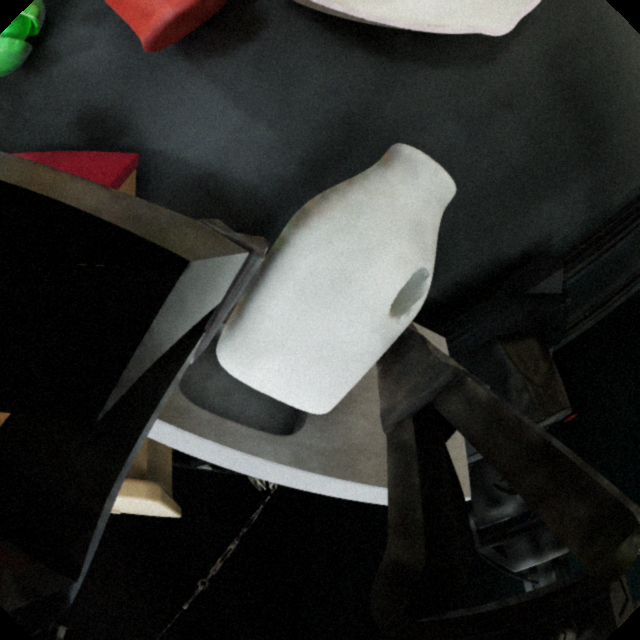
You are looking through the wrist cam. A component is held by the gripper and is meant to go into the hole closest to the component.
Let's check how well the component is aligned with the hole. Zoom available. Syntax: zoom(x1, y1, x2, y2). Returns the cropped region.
zoom(130, 110, 520, 500)
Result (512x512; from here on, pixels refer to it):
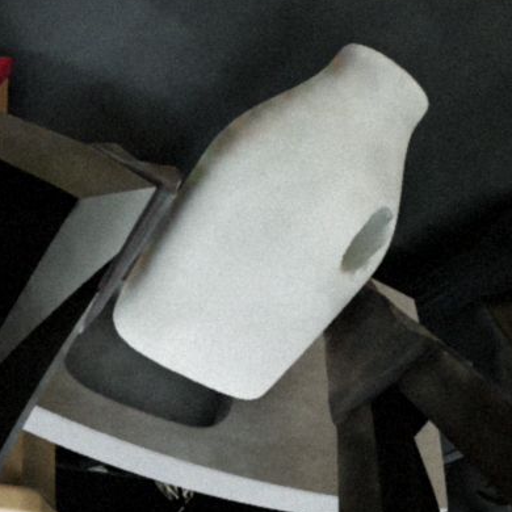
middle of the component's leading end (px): (191, 337)
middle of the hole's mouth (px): (157, 349)
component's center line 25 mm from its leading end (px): (252, 255)
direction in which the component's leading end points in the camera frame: [-0.56, 0.75, 0.36]
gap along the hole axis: 7.8 mm
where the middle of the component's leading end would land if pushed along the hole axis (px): (181, 353)
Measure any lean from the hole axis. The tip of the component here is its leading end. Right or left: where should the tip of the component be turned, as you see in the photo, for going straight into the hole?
right
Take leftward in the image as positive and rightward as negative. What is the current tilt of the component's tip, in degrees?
5°
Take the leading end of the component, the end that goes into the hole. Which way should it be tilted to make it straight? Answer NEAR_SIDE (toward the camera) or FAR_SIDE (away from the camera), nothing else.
FAR_SIDE
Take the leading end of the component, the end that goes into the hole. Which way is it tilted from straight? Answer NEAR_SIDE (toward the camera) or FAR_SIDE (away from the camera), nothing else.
NEAR_SIDE
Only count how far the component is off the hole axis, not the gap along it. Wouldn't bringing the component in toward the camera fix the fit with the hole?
Yes
